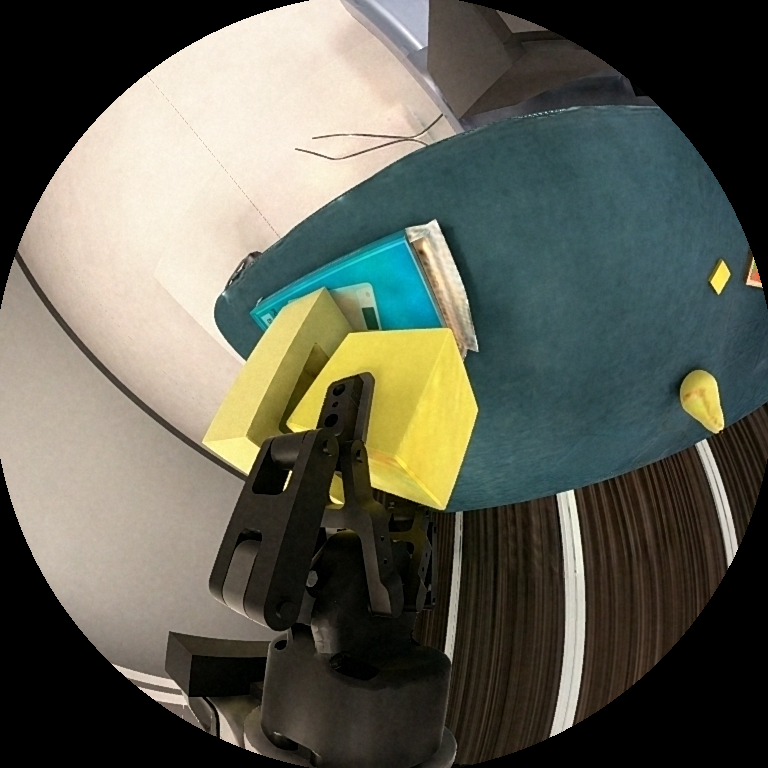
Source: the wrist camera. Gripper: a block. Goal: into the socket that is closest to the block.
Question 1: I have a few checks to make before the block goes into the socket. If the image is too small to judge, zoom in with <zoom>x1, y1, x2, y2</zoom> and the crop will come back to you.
<zoom>210, 230, 530, 550</zoom>
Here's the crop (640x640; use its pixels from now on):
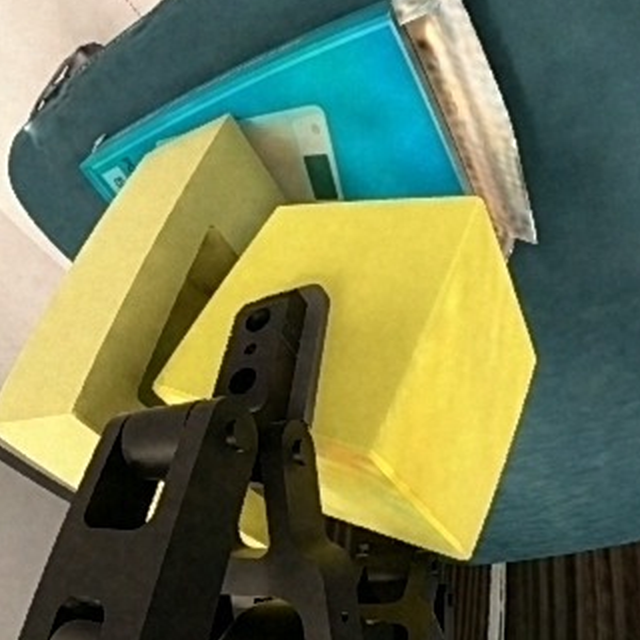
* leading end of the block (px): (278, 360)
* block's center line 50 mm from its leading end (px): (413, 381)
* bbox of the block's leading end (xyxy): [147, 204, 366, 499]
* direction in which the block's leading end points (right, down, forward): [-0.80, -0.06, 0.59]
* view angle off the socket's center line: 55 degrees
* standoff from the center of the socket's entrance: 14.7 mm
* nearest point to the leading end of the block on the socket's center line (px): (278, 360)
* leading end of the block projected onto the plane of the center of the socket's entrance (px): (242, 367)
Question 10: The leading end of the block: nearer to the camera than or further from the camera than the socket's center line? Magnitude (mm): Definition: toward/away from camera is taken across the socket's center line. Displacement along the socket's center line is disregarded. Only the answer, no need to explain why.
nearer, 0.1 mm
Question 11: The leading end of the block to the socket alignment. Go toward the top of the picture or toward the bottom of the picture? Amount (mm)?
down, 0.2 mm
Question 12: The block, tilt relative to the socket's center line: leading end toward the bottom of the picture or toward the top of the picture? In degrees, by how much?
up, 15 degrees
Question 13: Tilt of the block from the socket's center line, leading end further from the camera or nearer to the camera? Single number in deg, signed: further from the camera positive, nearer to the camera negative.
+13
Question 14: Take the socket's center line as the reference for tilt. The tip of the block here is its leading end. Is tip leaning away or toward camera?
away
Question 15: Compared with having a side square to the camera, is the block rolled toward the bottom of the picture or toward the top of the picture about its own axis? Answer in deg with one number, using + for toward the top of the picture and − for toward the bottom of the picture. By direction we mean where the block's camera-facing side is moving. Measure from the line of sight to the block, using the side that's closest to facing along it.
+29
